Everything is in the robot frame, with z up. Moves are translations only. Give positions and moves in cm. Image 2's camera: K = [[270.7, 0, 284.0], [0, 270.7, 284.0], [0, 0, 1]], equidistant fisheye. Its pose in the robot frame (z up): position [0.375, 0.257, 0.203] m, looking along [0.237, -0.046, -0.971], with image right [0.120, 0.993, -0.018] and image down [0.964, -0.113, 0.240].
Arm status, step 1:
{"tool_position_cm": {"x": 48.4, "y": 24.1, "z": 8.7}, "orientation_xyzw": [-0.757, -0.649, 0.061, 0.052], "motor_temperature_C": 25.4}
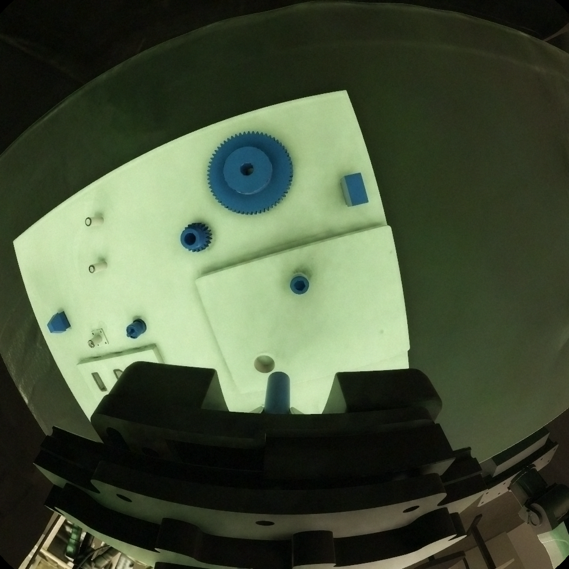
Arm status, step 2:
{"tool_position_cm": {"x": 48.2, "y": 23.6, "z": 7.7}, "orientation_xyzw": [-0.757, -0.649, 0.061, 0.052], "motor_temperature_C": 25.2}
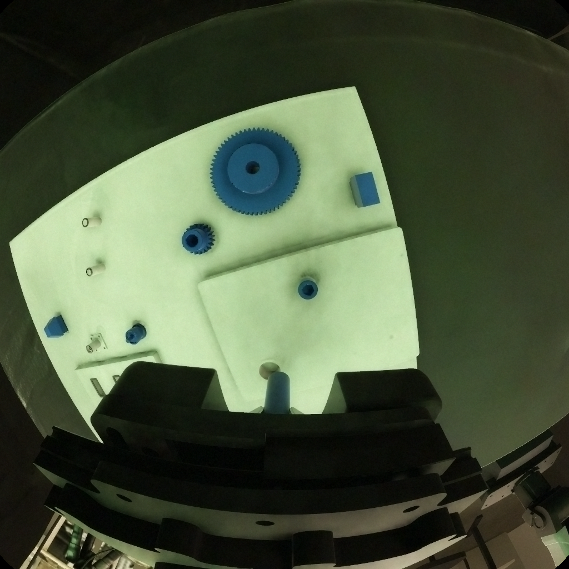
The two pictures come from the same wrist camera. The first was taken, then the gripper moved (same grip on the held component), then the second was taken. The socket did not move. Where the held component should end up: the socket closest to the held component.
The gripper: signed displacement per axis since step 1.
{"x": -0.2, "y": -0.5, "z": -1.0}

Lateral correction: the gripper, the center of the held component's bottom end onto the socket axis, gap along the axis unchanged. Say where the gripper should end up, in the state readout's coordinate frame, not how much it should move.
{"x": 48.4, "y": 22.8, "z": 7.7}
